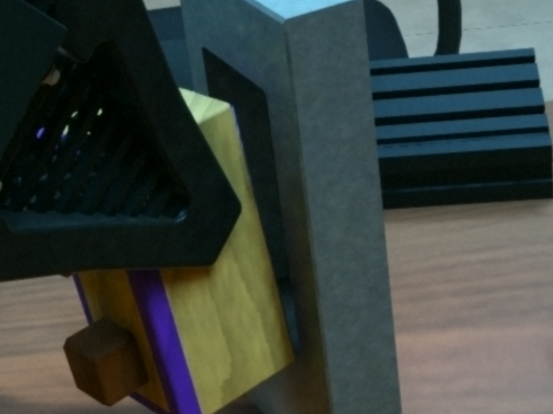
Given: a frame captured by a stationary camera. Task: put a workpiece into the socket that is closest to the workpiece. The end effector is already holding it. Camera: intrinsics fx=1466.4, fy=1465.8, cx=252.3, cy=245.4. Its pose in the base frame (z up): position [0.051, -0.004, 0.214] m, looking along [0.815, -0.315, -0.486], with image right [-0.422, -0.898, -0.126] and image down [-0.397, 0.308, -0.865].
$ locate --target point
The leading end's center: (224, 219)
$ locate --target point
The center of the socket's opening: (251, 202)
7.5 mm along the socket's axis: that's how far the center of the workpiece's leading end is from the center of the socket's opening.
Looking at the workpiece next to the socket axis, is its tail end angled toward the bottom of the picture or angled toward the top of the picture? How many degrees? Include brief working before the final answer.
Leading end at (224, 219)
30 mm back along its center line: (112, 282)
If it were straight, that would be at (96, 262)
The difference has a component of 24.8 px toward the bottom of the picture
At about 4.77 px/mm, that's 24.8 / 4.77 = 5.2 mm
Its tail end leans asin(5.2 / 30) = 10° that way, so its leading end points toward the top of the picture
Answer: 10° down
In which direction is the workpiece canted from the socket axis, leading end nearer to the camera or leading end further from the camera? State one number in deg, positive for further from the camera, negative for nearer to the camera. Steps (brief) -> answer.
If it were straight, the workpiece would be seen about 72° from end-on
It's seen about 63° from end-on
Its tail end leans 72 - 63 = 9° nearer to the camera, so its leading end points further from the camera
Answer: 9
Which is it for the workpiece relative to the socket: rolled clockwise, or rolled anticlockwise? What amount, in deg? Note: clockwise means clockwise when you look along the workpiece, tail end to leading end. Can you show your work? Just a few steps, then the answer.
Across its leading end, its midline runs from (189, 87) to (256, 339)
Matched to the socket, that would run from (194, 89) to (251, 336)
So it's rolled about 3° anticlockwise
Answer: 3° anticlockwise
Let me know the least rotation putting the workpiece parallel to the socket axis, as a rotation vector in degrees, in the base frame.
[4, 0, -13]
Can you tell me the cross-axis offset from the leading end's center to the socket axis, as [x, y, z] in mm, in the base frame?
[1.8, 0.0, 0.7]
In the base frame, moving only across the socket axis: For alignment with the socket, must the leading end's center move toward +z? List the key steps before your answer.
Move toward the bottom of the picture ≈ -1.5 mm, along [-0.49, 0.00, -0.87]
Move further from the camera ≈ 1.2 mm, along [0.87, 0.00, -0.49]
z: -1.5 × -0.87 + 1.2 × -0.49 = 0.7 mm
Answer: yes
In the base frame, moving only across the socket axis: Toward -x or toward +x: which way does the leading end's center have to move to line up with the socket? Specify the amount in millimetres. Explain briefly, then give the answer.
Move toward the bottom of the picture ≈ -1.5 mm, along [-0.49, 0.00, -0.87]
Move further from the camera ≈ 1.2 mm, along [0.87, 0.00, -0.49]
x: -1.5 × -0.49 + 1.2 × 0.87 = 1.8 mm
Answer: 1.8 mm +x
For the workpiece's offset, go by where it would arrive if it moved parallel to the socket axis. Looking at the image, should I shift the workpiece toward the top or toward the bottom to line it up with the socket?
Shift it toward the top of the image.
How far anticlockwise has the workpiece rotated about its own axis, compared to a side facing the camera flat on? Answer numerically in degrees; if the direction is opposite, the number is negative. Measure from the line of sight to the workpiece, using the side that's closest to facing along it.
-31
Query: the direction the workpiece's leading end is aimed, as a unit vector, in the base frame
[0.23, -0.97, 0.07]
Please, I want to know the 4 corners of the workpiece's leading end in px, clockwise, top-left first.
(147, 74), (234, 101), (299, 361), (216, 318)
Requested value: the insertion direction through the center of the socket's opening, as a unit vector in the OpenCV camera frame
[0.90, -0.31, 0.32]
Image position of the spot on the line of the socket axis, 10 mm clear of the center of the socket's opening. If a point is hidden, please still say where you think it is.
(210, 216)
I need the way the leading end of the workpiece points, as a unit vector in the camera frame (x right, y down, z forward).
[0.77, -0.45, 0.46]
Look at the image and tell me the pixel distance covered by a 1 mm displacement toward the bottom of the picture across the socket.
4.5
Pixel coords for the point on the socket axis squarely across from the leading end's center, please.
(220, 213)
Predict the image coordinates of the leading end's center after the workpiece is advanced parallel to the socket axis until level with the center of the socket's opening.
(255, 208)
